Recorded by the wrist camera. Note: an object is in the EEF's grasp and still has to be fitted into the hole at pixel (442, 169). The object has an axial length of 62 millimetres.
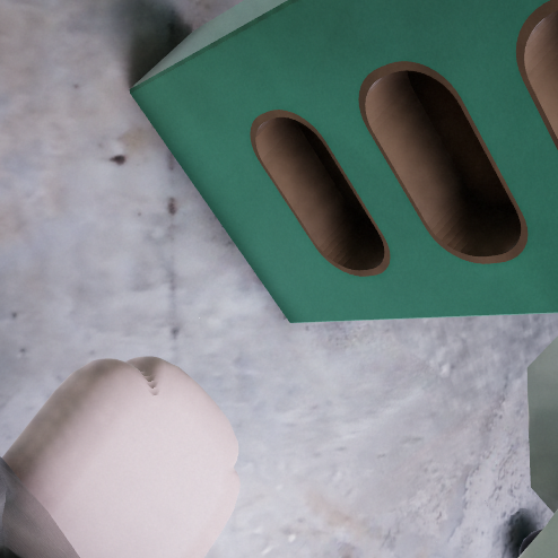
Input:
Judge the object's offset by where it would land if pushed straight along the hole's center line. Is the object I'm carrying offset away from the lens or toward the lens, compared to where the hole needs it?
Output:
It's offset away from the lens.
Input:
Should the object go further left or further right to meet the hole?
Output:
right
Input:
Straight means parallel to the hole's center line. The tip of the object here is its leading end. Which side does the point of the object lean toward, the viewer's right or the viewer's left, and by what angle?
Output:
The viewer's left, 6°
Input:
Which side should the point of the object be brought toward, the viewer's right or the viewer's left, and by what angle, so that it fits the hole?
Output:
The viewer's right, 6°
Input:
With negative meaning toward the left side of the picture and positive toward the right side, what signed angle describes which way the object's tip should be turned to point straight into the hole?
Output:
+6°
